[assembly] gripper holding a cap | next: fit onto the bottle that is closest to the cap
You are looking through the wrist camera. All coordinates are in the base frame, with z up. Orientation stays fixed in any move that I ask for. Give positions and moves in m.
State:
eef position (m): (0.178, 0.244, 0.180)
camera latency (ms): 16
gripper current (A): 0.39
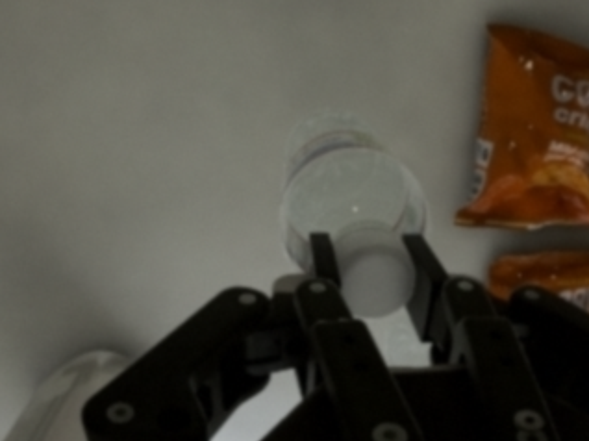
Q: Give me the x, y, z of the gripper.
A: (0.178, 0.244, 0.180)

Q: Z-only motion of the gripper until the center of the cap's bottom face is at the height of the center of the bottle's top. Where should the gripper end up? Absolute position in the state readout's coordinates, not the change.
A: (0.178, 0.244, 0.174)
